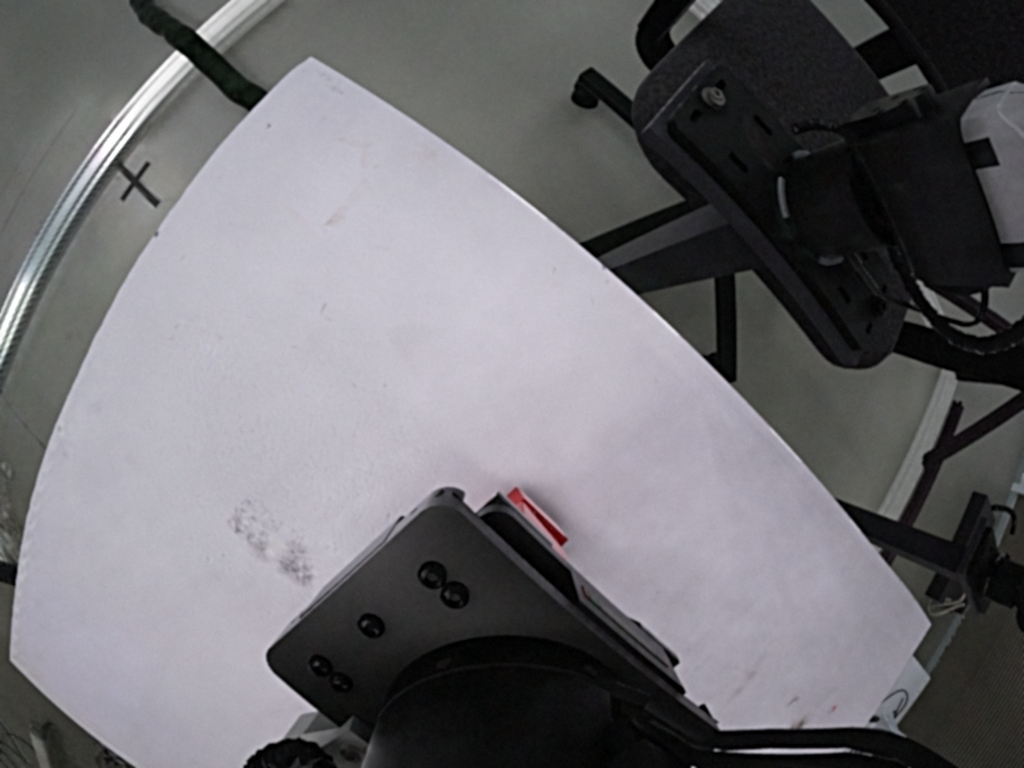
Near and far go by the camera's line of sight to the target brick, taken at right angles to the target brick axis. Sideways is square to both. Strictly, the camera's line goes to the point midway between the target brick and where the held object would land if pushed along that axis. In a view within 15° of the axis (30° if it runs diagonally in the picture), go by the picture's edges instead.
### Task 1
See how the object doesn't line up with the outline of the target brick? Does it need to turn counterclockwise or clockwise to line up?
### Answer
counterclockwise

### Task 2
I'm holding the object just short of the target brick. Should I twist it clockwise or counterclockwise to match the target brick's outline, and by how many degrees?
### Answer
Counterclockwise, 6 degrees.

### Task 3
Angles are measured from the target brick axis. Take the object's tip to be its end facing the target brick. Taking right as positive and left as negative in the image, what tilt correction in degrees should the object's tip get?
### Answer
-9°

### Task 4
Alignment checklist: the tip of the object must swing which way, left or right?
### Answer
left

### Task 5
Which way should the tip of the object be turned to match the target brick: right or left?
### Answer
Left

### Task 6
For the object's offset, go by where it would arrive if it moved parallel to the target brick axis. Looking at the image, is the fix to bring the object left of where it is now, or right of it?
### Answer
The fix is to bring it right.

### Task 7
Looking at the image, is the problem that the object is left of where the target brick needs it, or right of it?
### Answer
It's left of it.

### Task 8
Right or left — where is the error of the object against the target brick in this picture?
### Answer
Left

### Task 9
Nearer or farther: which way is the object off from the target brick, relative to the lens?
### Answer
Nearer

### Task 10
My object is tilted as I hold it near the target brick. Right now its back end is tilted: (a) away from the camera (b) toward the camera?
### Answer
b
